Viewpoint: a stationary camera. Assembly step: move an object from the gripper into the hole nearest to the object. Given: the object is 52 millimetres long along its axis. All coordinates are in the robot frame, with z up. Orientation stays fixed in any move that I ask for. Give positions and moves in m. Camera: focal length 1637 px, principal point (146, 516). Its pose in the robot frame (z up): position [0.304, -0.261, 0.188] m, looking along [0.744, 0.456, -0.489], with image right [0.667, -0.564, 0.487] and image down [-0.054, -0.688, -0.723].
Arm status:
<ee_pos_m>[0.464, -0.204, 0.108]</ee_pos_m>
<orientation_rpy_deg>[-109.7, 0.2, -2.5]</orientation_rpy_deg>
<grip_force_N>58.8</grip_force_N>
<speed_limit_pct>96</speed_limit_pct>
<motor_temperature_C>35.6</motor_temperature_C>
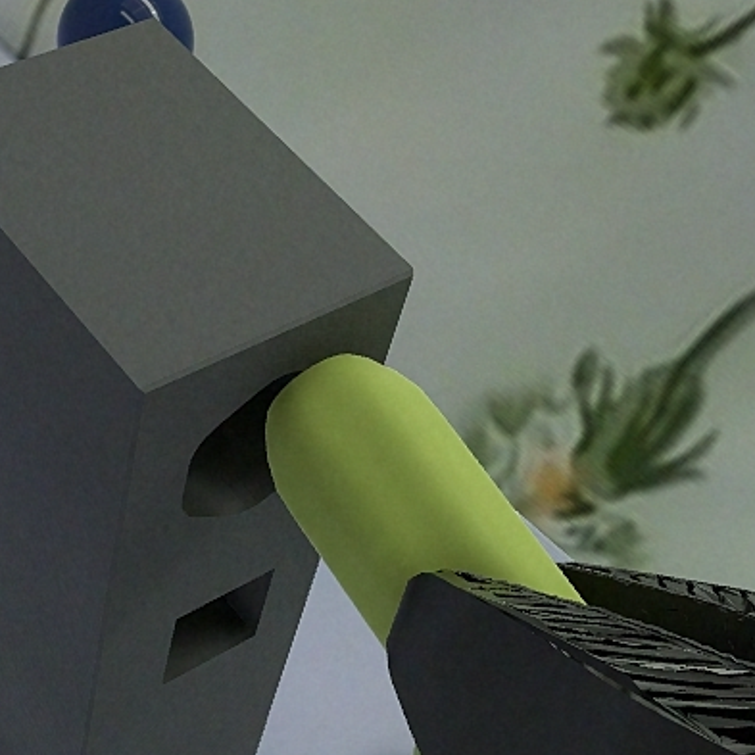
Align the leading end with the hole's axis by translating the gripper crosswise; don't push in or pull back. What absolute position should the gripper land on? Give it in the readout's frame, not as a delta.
[0.464, -0.204, 0.098]
